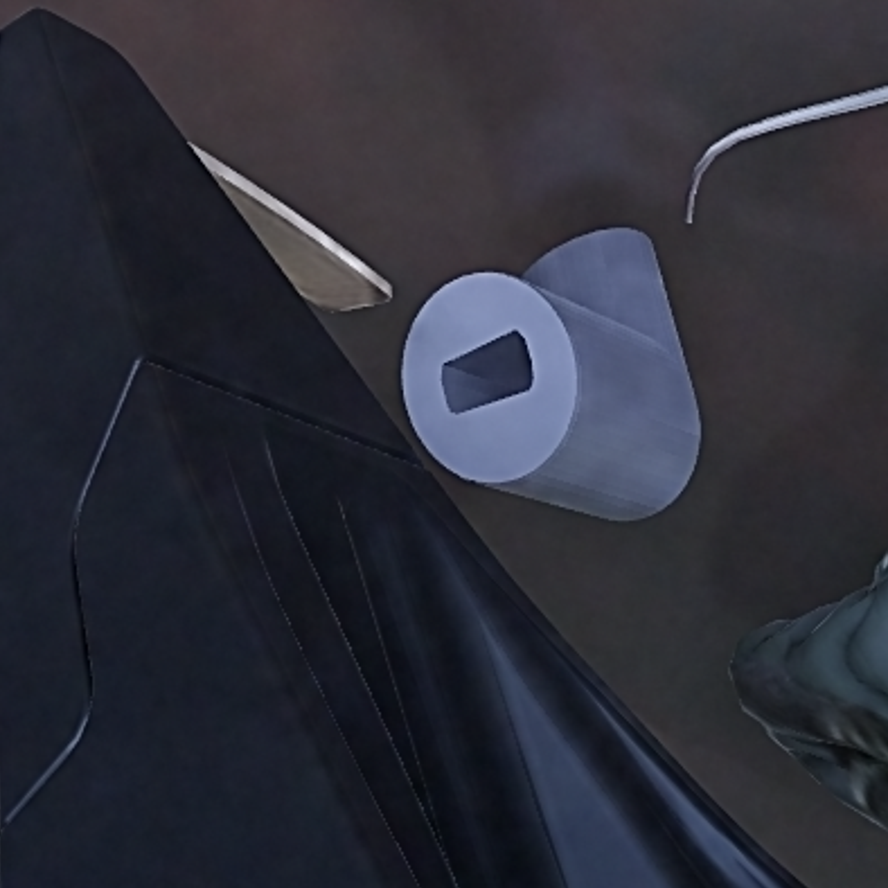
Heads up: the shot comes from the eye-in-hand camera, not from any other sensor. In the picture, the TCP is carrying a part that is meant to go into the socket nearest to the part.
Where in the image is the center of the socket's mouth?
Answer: [486, 374]

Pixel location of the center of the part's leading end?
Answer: [369, 302]

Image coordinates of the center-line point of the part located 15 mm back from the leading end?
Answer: [269, 239]

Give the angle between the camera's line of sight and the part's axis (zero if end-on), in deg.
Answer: 37°

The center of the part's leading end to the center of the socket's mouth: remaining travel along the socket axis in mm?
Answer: 12.5 mm

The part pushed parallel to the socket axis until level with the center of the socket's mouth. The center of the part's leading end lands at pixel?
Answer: [439, 328]

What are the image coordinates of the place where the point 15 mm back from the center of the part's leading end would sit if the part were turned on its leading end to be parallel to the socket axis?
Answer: [274, 266]

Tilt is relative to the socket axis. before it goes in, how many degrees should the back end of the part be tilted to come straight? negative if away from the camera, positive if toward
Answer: +5°

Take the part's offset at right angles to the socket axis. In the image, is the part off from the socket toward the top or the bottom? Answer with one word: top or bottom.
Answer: top

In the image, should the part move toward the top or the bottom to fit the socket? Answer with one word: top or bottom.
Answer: bottom

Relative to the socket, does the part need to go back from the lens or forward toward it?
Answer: Forward toward the lens, 5.4 mm.

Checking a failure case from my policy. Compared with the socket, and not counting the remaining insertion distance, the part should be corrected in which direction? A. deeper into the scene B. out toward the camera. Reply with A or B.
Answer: B

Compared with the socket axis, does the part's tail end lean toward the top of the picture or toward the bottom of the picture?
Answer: up

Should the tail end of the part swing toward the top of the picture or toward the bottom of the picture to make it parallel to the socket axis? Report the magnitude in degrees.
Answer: down, 7°
